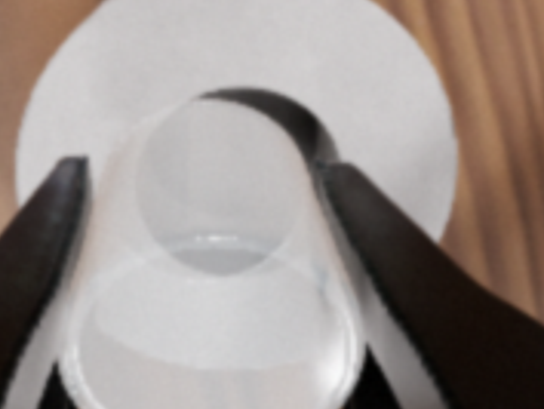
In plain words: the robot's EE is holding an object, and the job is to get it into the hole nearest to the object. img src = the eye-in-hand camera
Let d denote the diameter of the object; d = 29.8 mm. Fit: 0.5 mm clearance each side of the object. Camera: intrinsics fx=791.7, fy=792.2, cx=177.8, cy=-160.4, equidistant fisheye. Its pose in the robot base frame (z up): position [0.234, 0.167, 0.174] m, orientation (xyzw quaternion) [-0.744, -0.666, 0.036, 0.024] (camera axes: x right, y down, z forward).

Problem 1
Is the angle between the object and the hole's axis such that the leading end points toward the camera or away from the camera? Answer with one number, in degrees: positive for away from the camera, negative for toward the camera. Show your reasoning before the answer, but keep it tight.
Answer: If it were straight, the object would be seen about 21° from end-on
It's seen about 24° from end-on
Its back end leans 24 - 21 = 3° away from the camera, so its leading end points toward the camera
=> -3

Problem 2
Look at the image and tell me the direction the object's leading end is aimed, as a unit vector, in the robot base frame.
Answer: [-0.05, 0.00, -1.00]

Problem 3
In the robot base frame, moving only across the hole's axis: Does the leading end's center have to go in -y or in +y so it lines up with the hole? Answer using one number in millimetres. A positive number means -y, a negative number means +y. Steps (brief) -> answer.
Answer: Move right ≈ 5.1 mm, along [0.01, 1.00, 0.00]
Move away from the camera ≈ 0.5 mm, along [1.00, -0.01, 0.00]
y: 5.1 × 1.0 + 0.5 × -0.01 = 5.1 mm
=> -5.1

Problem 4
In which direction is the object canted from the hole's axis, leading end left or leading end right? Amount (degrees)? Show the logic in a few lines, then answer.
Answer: Leading end at [204, 195]
30 mm back along its center line: [209, 303]
If it were straight, that would be at [207, 290]
The difference has a component of 0.4 px right
At about 9.35 px/mm, that's 0.4 / 9.35 = 0.0 mm
Its back end leans asin(0.0 / 30) = 0° that way
=> 0 degrees

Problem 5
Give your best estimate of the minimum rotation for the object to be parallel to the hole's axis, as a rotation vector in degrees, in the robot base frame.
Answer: [0, -3, 0]

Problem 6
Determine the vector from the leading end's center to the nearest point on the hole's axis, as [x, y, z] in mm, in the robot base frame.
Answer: [0.6, 5.1, 0.0]
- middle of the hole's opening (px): [239, 186]
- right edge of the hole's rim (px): [342, 174]
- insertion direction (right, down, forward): [0.02, 0.08, 1.00]
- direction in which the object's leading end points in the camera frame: [0.02, 0.03, 1.00]
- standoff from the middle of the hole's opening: 3.7 mm
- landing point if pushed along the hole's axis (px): [204, 186]
